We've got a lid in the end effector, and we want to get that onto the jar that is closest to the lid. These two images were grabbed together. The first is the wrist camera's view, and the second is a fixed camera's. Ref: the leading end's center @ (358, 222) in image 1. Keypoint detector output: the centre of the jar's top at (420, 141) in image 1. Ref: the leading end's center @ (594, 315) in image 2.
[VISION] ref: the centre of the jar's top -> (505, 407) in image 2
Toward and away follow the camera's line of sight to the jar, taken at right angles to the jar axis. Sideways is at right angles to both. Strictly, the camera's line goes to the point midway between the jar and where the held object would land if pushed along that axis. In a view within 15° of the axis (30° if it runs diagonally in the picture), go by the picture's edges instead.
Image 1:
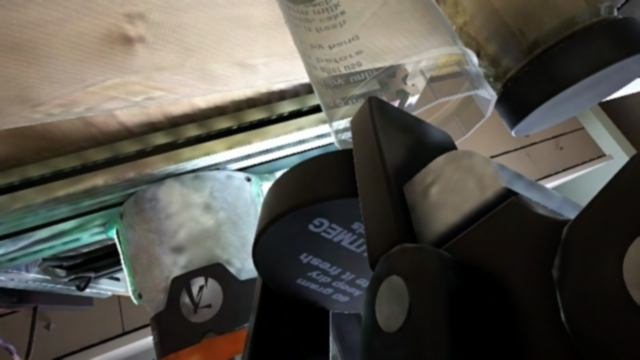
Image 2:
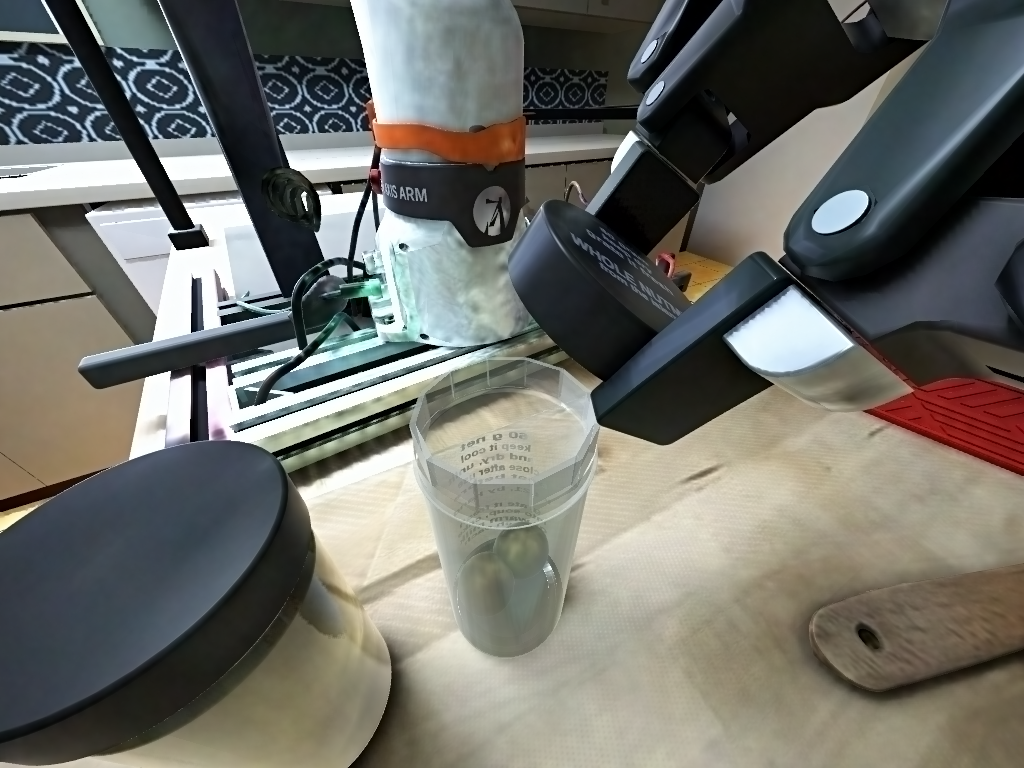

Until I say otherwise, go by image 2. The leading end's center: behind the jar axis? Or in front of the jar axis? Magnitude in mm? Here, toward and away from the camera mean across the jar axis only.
behind, 18.6 mm
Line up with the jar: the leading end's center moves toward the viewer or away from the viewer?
toward
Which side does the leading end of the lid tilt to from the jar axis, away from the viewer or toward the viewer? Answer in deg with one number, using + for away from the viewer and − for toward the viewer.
3
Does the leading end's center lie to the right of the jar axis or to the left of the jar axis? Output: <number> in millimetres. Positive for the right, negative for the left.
19.7
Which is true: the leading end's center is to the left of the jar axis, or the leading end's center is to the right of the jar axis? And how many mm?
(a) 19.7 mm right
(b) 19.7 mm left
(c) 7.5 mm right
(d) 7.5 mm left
a
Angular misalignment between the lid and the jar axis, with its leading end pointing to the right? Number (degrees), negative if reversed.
-33
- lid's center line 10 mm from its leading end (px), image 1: (360, 255)
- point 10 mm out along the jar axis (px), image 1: (437, 171)
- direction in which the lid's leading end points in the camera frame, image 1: [0.04, -0.69, 0.72]
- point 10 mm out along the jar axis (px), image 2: (504, 374)
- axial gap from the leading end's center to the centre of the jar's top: 16.1 mm
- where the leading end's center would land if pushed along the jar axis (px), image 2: (586, 368)
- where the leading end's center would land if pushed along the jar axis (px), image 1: (335, 169)
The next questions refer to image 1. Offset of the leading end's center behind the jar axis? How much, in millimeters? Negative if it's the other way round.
-10.5
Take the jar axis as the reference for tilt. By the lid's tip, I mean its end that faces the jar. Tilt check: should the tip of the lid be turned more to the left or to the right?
left
